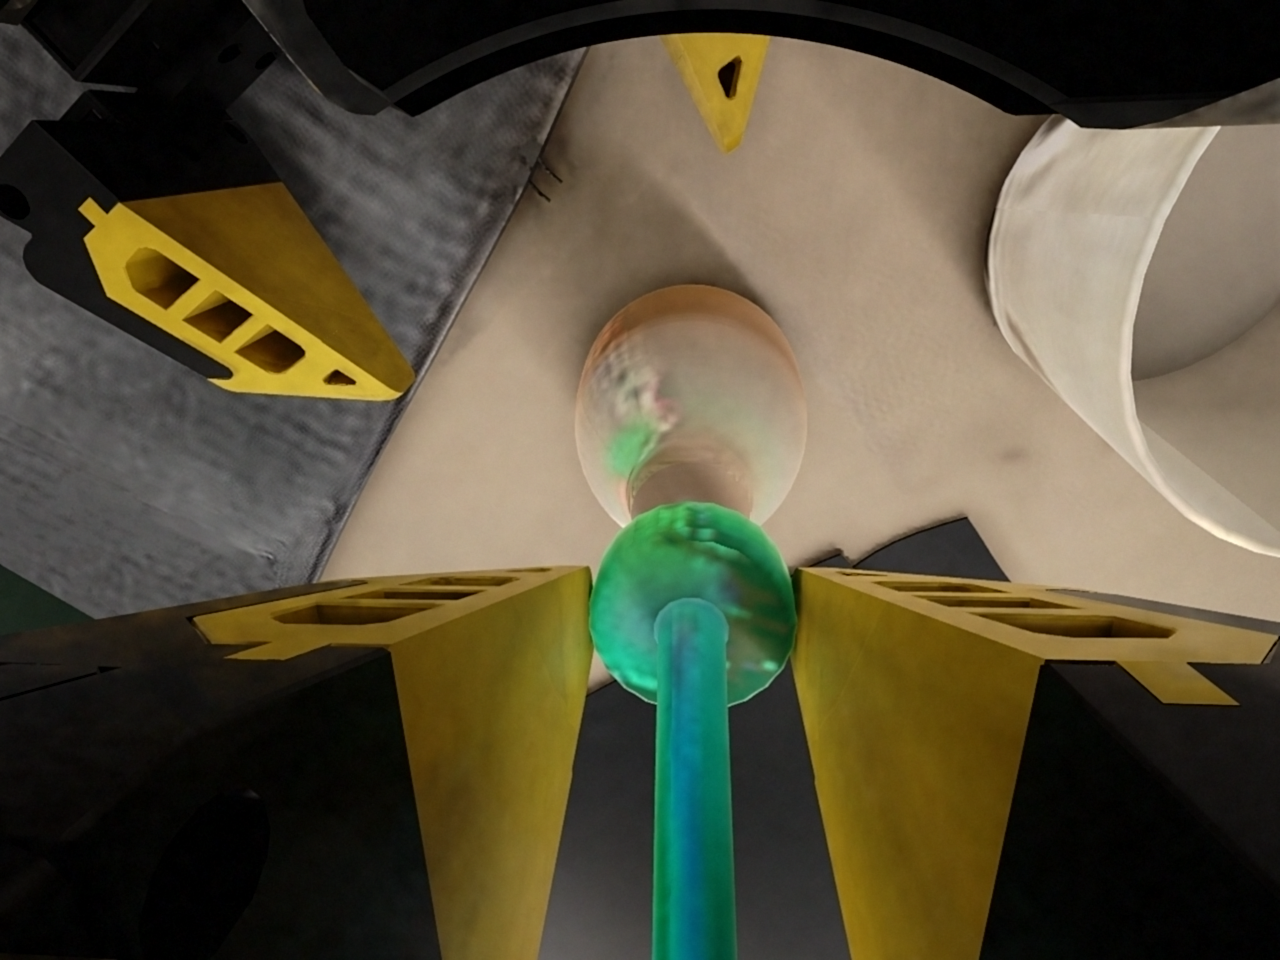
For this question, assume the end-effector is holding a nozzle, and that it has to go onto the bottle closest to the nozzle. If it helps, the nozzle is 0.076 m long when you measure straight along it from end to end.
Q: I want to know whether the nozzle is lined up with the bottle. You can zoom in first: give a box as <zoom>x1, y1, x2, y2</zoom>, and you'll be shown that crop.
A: <zoom>360, 270, 1050, 960</zoom>
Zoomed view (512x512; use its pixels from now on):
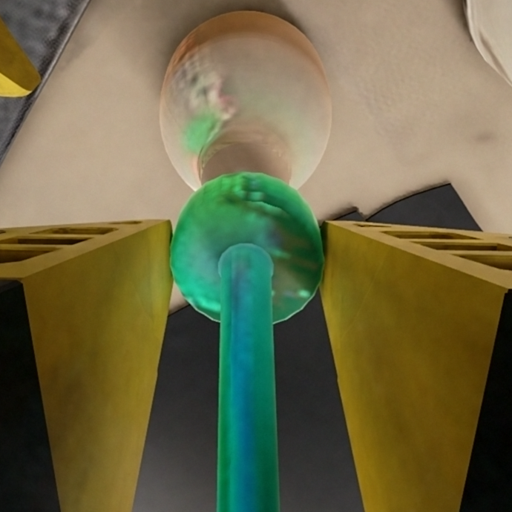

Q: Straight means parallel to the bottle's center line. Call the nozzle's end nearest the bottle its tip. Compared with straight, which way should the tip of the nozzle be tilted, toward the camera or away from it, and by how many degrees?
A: Toward the camera, 7.8°

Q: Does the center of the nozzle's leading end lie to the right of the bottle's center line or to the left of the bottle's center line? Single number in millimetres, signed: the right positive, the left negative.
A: 0

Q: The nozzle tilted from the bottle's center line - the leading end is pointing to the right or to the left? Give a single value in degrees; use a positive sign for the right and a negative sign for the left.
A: 0.8

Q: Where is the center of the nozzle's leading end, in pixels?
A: [246, 237]

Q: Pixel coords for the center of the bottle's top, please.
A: [244, 183]

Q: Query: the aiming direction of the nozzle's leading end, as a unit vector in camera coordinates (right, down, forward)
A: [0.09, -0.30, 0.95]

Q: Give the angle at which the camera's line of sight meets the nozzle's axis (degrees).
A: 27.8

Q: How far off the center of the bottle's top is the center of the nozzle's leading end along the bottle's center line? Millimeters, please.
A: 25 mm

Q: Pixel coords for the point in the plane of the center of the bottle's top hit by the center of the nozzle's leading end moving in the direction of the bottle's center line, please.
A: [245, 182]

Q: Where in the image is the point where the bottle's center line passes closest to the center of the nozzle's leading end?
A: [245, 237]
